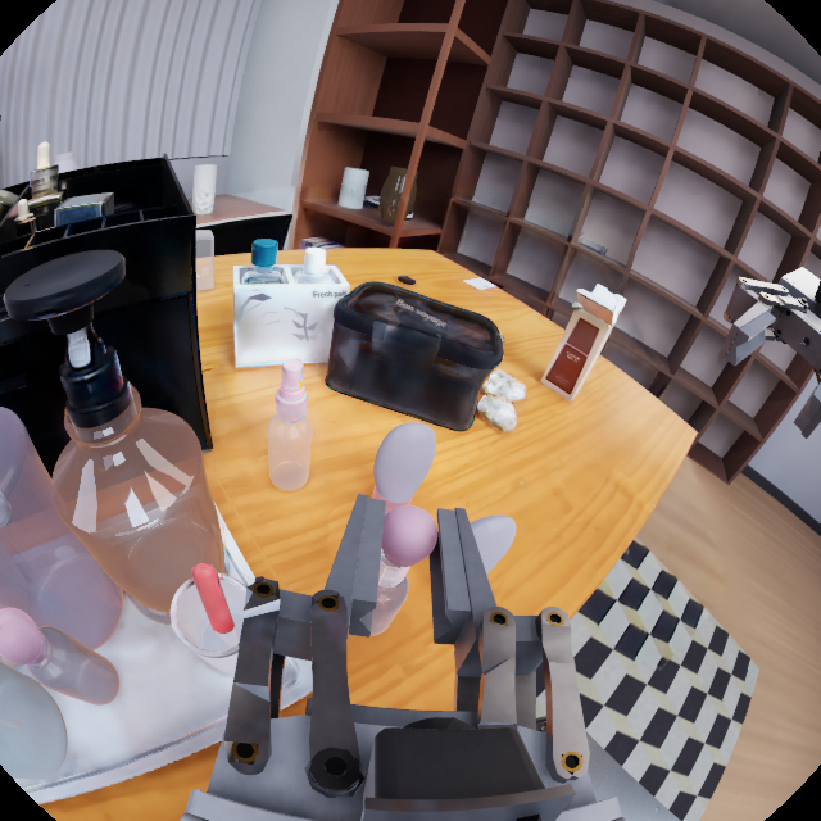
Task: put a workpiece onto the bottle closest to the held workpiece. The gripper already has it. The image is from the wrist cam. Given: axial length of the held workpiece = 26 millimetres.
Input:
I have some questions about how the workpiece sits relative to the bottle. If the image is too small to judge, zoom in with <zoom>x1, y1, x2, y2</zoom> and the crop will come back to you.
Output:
<zoom>340, 480, 470, 610</zoom>
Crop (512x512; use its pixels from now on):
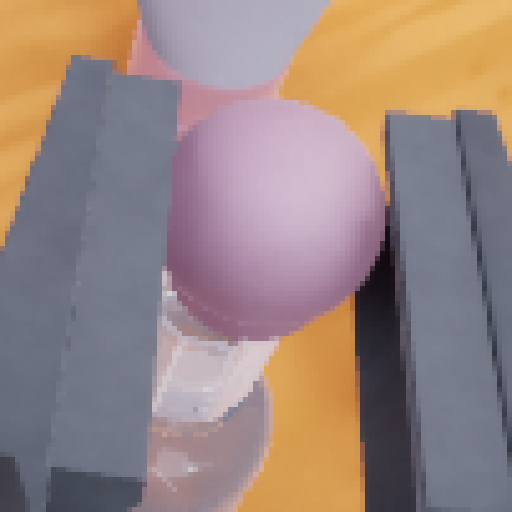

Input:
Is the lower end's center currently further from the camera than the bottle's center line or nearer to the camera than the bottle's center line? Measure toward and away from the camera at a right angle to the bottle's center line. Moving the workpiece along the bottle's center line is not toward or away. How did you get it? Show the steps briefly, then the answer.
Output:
Lower end at (250, 268), bottle at (214, 286)
Gap along the axis ≈ 3.7 mm
Pushed straight on, it lands at (243, 283)
Its miss has a component of 13.8 px further from the camera
Scale that way ≈ 7.16 px/mm
Offset = 13.8 / 7.16 = 1.9 mm
Final answer: further

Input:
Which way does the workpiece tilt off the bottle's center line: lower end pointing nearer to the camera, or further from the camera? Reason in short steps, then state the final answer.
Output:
If it were straight, the workpiece would be seen about 32° from end-on
It's seen about 30° from end-on
Its rear end leans 32 - 30 = 2° nearer to the camera, so its lower end points further from the camera
Final answer: further
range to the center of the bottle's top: 17.5 cm
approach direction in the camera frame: [-0.23, 0.76, 0.61]
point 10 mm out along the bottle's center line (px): (232, 244)
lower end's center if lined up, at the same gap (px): (221, 271)
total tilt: 4 degrees
